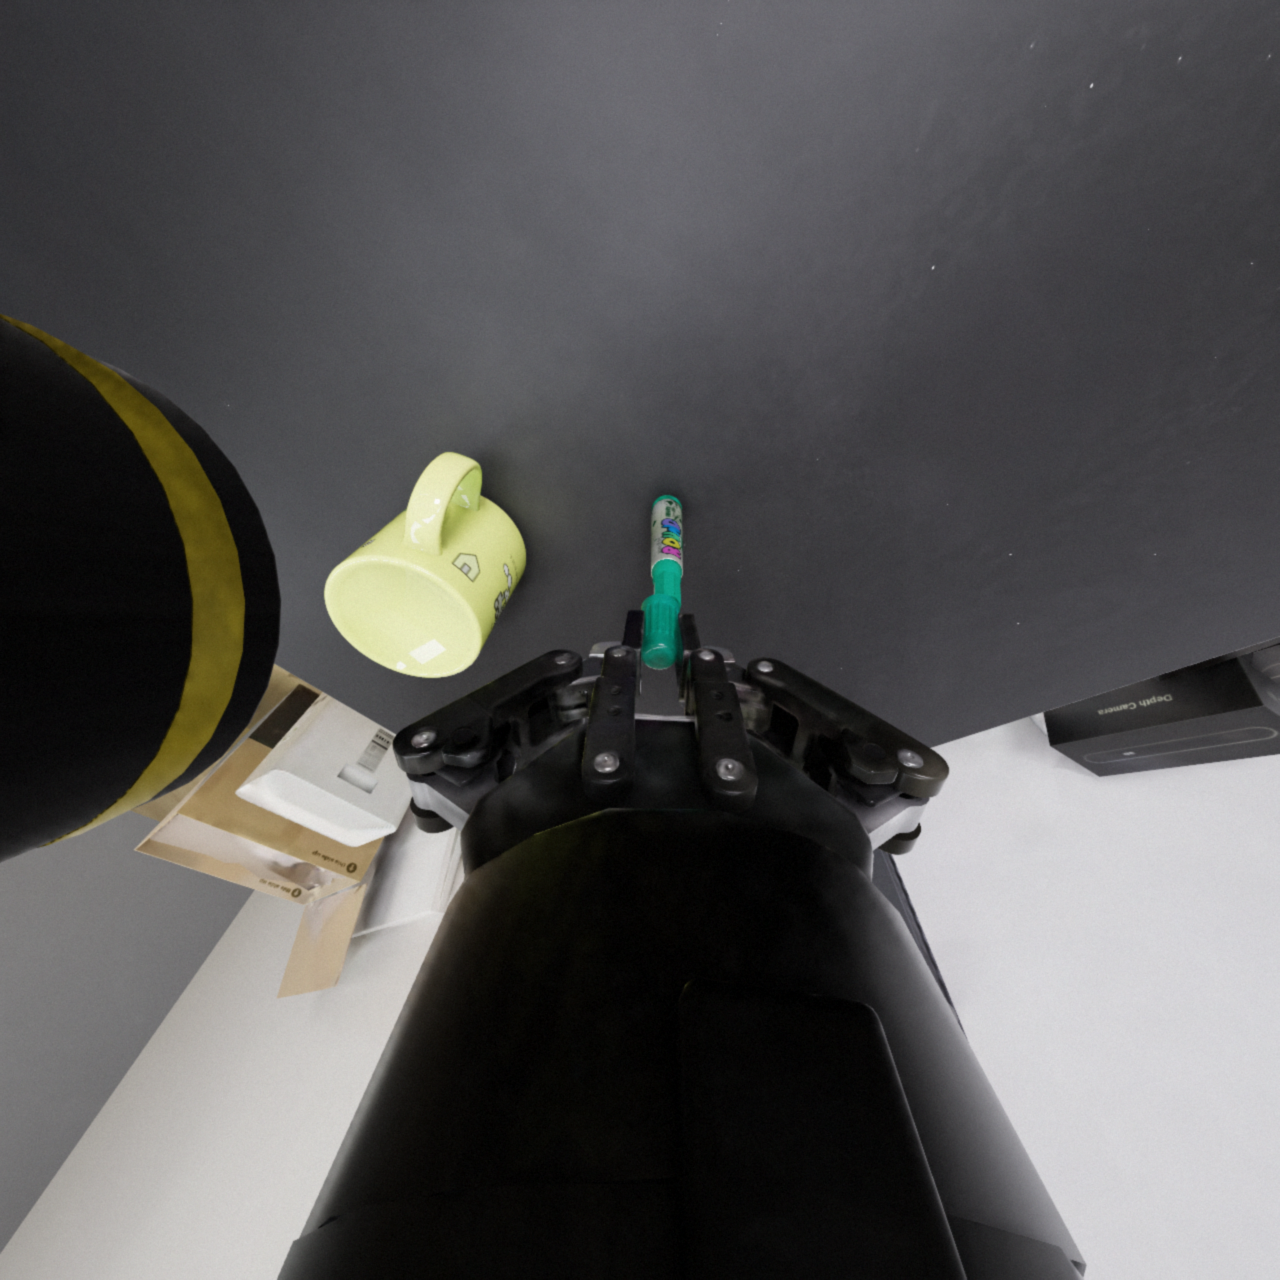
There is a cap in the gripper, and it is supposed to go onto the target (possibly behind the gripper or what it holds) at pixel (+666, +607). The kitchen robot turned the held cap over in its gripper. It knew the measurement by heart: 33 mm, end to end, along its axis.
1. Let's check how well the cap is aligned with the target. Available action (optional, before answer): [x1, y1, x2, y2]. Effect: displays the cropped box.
[610, 570, 730, 690]
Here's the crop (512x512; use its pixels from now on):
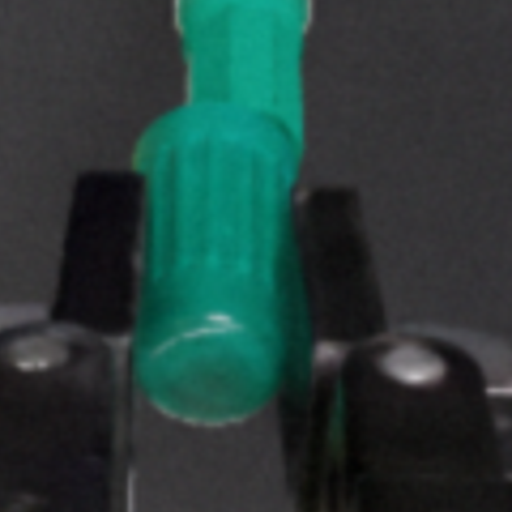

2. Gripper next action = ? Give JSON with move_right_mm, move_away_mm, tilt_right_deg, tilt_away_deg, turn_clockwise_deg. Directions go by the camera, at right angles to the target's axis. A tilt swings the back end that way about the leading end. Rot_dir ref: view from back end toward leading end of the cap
{"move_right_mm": 3.3, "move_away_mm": -0.5, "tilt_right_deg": 0, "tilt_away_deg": -2, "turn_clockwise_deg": 0}
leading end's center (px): (211, 166)
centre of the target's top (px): (242, 158)
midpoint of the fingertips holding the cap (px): (206, 272)
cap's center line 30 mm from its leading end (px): (207, 359)
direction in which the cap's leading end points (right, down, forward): [0.05, -0.66, 0.75]
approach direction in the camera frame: [0.05, -0.63, 0.77]

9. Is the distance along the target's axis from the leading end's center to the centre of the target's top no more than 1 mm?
yes
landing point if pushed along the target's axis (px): (211, 162)
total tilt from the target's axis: 2°
